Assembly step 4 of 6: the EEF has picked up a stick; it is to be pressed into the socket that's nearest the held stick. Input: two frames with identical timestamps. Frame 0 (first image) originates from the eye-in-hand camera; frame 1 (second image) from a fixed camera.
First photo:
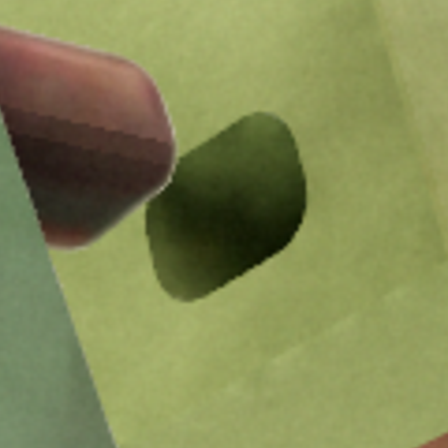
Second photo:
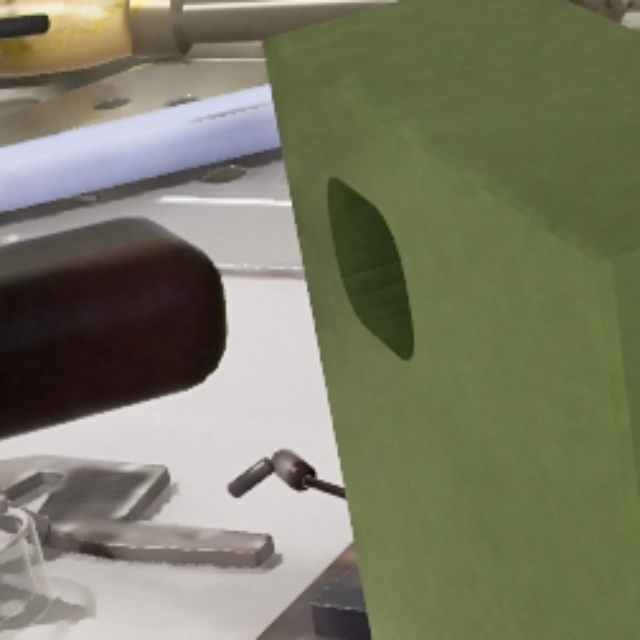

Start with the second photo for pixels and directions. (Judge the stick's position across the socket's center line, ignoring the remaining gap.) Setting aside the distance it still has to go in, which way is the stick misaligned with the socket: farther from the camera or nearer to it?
Farther
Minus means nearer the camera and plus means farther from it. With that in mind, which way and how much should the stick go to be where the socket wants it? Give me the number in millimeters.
-0.7 mm
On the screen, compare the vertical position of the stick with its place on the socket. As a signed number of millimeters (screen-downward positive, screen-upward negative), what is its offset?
-2.0 mm
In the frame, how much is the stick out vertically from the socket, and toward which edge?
2.0 mm, toward the top edge
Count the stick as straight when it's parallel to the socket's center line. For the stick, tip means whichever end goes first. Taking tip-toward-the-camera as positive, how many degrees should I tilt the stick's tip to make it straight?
9.3 degrees
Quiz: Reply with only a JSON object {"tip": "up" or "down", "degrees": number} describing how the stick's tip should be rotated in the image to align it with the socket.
{"tip": "up", "degrees": 2.6}
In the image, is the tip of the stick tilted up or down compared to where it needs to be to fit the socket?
down
